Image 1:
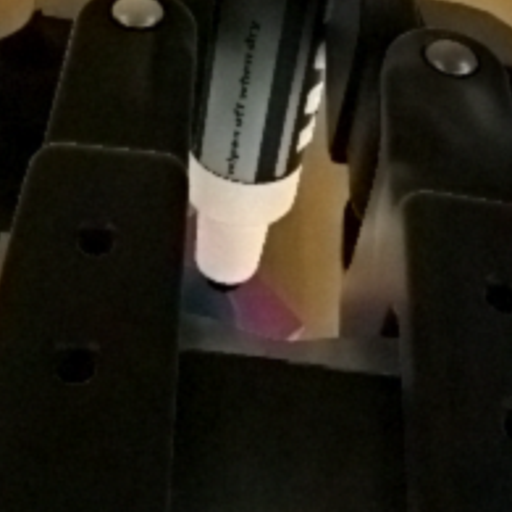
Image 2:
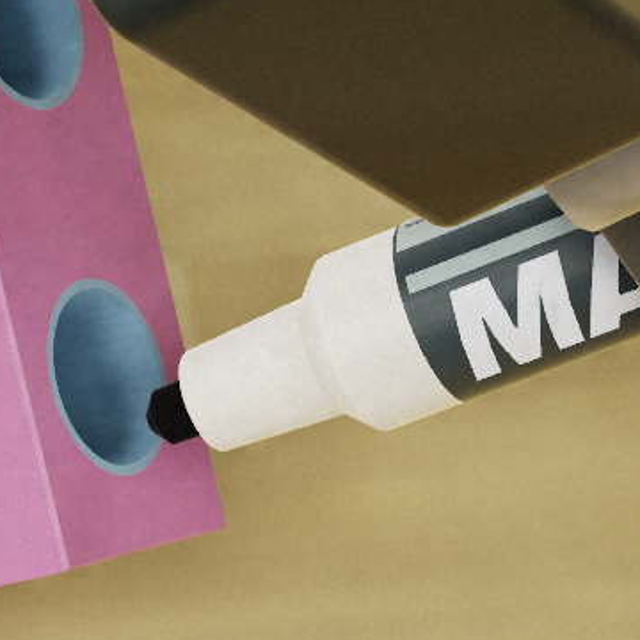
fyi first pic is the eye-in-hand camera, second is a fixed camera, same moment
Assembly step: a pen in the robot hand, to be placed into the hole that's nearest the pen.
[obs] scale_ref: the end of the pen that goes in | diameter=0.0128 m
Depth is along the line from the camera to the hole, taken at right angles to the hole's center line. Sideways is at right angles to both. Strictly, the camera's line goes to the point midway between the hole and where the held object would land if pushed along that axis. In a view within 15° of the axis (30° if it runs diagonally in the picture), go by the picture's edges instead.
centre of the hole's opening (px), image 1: [186, 309]
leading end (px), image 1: [222, 284]
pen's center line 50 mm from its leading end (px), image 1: [263, 41]
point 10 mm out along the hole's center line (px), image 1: [206, 273]
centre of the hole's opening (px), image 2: [108, 376]
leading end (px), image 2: [151, 422]
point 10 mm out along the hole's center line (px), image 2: [190, 355]
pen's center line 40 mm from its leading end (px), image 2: [518, 280]
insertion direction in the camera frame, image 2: [-0.80, 0.18, 0.57]
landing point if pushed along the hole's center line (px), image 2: [113, 431]
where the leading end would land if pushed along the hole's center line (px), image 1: [212, 301]
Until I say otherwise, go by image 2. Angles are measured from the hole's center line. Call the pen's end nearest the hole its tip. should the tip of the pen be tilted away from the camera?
yes
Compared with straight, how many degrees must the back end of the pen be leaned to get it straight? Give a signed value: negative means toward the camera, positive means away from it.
-12.8°
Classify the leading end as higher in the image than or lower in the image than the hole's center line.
lower
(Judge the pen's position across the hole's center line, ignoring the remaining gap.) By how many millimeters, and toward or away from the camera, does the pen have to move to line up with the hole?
1.5 mm away from the camera.
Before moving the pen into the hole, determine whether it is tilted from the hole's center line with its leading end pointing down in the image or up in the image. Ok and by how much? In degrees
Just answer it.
down, 6.7°
